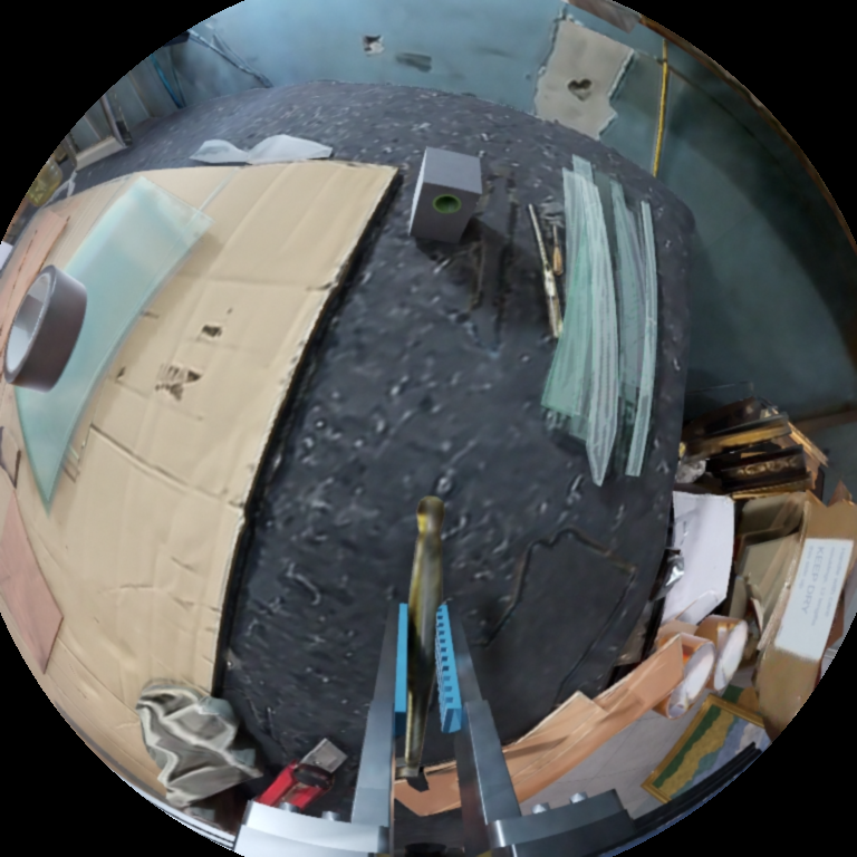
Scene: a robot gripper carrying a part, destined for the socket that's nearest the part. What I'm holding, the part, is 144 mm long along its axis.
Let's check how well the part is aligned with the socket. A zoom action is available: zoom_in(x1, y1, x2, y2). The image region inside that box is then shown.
zoom_in(210, 120, 710, 620)
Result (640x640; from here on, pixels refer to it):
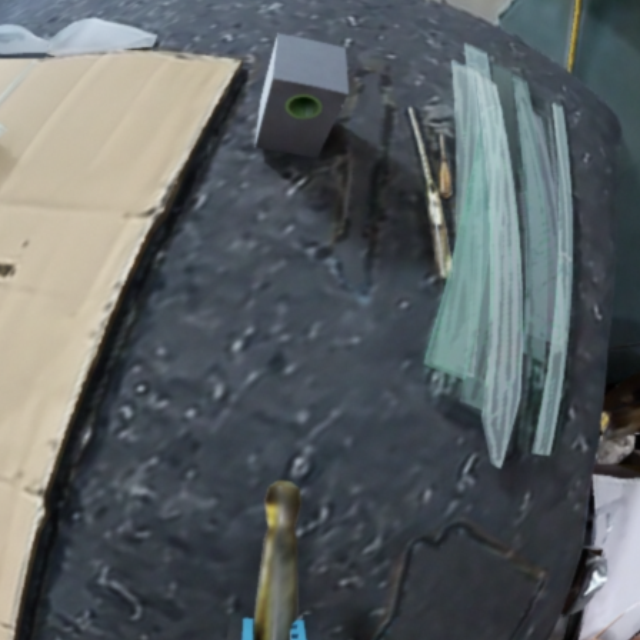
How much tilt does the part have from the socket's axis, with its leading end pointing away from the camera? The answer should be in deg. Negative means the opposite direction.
10
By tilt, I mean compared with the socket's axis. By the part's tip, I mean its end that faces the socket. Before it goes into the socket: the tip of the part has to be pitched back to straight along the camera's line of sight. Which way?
Toward the lens
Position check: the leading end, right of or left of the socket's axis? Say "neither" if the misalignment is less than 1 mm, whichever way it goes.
neither
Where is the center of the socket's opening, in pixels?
(303, 107)
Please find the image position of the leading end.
(284, 481)
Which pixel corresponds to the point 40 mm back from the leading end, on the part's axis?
(274, 613)
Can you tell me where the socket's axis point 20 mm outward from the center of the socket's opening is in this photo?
(302, 139)
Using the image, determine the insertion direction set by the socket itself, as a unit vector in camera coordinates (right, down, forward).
[0.05, -0.99, 0.13]
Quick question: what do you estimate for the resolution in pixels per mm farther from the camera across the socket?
1.7
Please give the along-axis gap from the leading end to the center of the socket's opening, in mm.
145.5 mm
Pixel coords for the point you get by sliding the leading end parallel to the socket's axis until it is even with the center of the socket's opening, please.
(302, 105)
